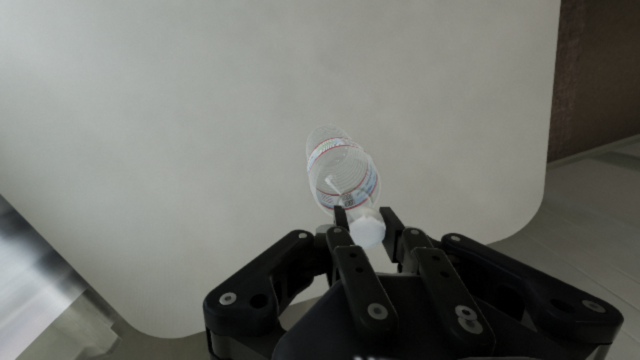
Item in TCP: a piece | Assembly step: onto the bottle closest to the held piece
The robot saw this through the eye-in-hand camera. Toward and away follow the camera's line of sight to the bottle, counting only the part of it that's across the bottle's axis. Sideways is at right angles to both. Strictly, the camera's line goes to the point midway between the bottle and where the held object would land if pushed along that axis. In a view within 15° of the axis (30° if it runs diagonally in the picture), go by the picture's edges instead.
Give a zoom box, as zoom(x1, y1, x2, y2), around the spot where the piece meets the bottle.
zoom(310, 180, 410, 280)
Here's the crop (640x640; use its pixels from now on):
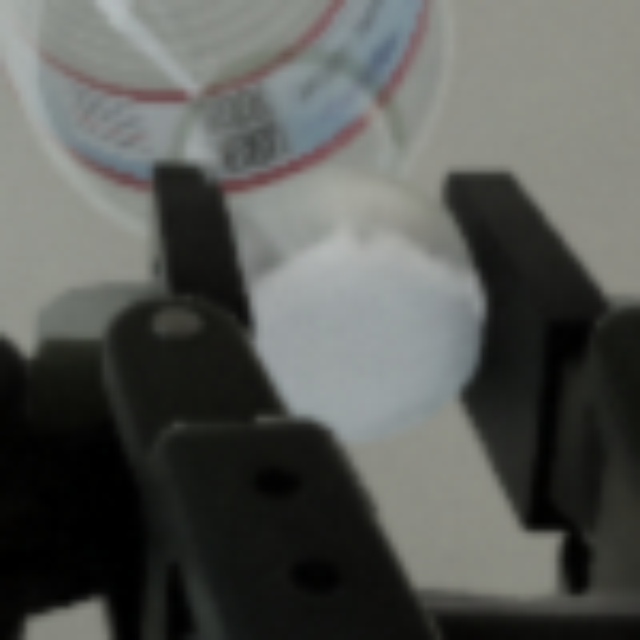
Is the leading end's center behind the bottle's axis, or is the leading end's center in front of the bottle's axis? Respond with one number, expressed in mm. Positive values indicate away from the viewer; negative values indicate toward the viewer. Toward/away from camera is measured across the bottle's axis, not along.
8
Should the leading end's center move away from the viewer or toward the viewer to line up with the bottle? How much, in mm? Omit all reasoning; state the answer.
8 mm toward
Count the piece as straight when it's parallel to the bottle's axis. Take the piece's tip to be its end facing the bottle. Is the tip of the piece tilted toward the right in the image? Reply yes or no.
yes
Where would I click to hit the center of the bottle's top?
(308, 204)
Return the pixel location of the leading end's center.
(334, 277)
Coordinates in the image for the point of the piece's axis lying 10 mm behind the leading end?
(351, 333)
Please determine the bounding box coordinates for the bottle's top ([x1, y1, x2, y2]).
[206, 111, 409, 292]
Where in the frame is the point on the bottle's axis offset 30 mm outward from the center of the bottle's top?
(388, 375)
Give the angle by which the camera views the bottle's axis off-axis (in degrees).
33.5
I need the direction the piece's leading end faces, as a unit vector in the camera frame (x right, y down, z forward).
[0.00, -0.40, 0.92]
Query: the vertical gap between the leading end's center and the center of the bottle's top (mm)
3
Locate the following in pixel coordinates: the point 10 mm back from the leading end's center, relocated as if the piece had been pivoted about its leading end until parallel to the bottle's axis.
(359, 331)
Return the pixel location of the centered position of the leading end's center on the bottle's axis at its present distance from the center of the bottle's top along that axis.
(315, 218)
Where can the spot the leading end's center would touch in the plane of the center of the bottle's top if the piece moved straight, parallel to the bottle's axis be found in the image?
(328, 262)
